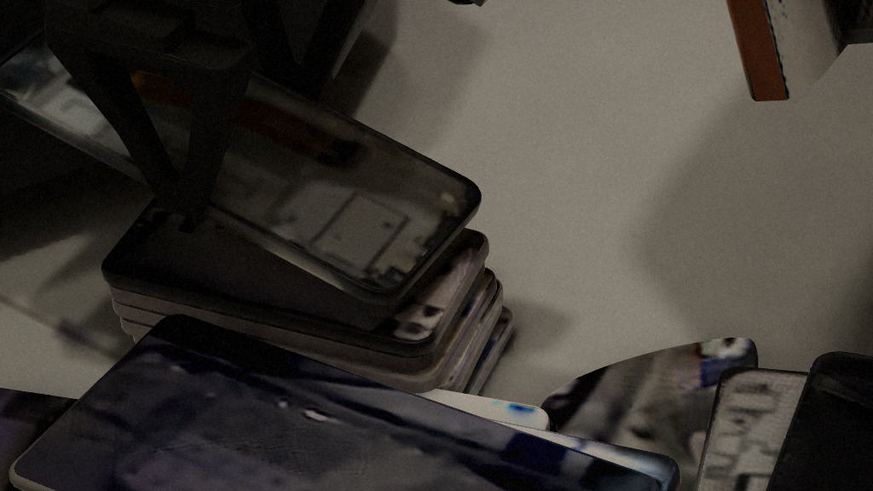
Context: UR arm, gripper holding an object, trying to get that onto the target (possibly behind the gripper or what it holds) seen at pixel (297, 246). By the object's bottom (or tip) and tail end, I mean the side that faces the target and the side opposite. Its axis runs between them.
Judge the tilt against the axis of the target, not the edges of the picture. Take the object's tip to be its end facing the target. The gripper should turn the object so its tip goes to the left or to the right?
So the tip goes to the right.
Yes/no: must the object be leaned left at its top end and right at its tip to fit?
yes
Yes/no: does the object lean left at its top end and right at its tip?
no
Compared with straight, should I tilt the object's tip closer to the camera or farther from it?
Closer to the camera.
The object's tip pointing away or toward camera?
away
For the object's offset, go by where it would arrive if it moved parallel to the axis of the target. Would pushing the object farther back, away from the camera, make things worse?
Yes
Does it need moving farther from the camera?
No.
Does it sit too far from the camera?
Yes.
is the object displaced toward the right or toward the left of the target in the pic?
toward the left
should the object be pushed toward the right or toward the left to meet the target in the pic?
toward the right
